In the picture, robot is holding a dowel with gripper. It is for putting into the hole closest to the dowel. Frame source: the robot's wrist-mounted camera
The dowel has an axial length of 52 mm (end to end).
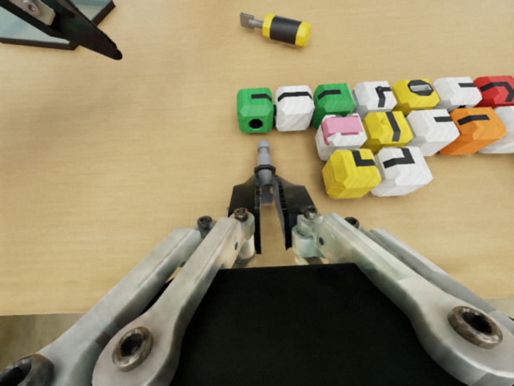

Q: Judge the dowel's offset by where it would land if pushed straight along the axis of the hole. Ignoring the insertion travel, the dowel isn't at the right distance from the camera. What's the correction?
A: Bring it closer to the camera.
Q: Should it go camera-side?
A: Yes.
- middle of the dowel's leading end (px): (263, 142)
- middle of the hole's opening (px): (255, 124)
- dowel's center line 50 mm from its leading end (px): (266, 201)
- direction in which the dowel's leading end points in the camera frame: [-0.03, -0.93, 0.38]
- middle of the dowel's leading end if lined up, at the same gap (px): (256, 140)
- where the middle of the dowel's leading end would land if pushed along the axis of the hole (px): (262, 126)
